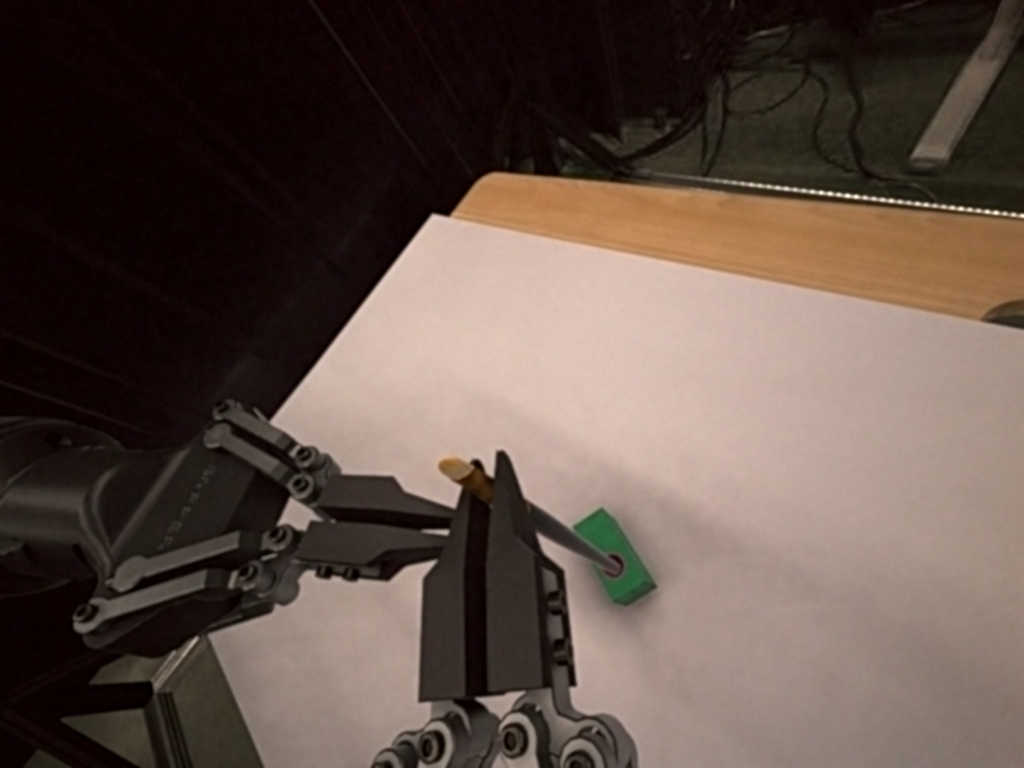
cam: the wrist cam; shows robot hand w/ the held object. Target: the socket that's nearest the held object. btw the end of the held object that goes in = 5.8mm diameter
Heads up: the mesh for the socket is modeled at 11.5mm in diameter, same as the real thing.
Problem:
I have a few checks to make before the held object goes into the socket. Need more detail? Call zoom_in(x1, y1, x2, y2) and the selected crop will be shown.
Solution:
zoom_in(580, 520, 680, 620)
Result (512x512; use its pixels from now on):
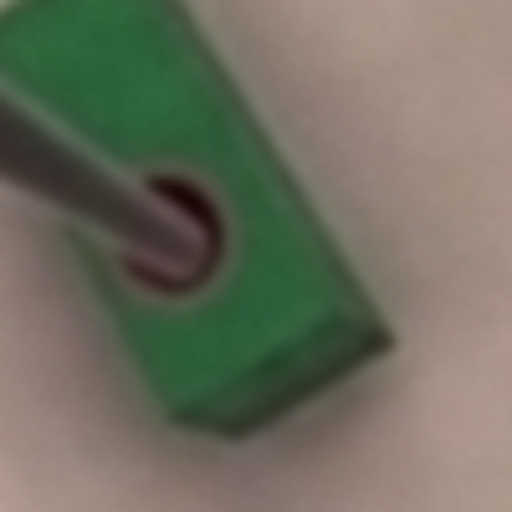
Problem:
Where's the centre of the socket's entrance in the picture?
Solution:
(168, 233)
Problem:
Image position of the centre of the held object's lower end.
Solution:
(183, 250)
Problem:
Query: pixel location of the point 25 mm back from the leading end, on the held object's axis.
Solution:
(104, 201)
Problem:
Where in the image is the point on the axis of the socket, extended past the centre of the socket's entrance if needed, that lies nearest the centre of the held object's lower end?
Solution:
(109, 201)
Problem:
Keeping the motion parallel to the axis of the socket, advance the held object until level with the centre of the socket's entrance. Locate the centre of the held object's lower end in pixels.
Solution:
(237, 279)
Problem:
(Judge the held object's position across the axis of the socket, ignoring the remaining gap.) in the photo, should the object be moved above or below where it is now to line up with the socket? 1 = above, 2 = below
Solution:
1
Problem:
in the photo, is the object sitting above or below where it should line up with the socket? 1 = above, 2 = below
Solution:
2
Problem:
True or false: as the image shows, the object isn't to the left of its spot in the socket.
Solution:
True
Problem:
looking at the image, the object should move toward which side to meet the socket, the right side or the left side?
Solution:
the left side
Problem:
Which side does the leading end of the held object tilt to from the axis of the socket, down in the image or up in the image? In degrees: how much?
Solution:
3° down
